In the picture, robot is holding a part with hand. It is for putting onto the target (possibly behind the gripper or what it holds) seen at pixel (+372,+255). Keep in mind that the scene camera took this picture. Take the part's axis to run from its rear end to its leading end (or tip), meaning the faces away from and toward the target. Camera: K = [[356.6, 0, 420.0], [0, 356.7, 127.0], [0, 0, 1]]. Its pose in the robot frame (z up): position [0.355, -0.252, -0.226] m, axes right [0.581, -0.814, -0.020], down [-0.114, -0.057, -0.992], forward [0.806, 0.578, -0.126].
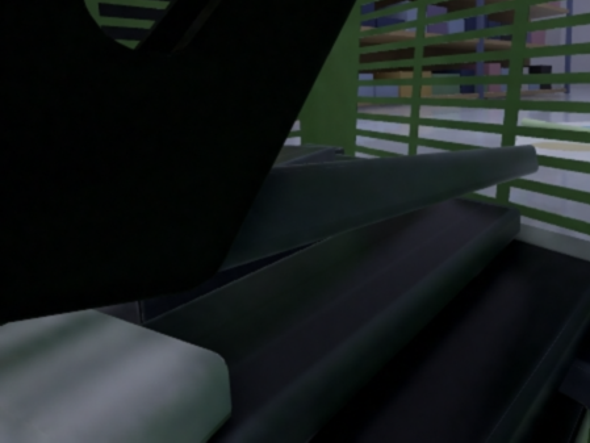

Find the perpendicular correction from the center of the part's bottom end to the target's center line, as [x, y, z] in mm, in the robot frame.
[-1.8, 5.3, 0.0]
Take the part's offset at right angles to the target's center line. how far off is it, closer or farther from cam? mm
closer, 2 mm
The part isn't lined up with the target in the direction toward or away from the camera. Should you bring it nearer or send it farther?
Farther
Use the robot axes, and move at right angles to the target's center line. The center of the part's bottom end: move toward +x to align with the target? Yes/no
no
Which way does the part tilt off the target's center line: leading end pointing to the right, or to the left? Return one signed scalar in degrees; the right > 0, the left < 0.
5
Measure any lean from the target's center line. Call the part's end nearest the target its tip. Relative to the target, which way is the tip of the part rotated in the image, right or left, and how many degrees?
Right, 5 degrees
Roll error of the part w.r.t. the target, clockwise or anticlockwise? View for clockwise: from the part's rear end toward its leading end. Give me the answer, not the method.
anticlockwise
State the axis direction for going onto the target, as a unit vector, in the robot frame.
[0.00, 0.00, -1.00]
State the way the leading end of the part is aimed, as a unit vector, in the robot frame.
[-0.12, -0.23, -0.97]
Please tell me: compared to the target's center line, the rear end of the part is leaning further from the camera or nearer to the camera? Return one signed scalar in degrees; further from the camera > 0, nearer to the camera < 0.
14
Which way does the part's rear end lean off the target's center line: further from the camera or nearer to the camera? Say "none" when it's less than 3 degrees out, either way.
further
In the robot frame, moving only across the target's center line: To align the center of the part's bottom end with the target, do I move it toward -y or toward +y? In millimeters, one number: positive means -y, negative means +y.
-5
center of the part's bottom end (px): (395, 201)
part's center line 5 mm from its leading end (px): (392, 176)
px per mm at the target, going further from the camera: 2.3
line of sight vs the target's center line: 63 degrees
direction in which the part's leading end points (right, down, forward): [0.14, 0.98, -0.11]
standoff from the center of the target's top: 12 mm
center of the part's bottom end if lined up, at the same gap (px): (370, 199)
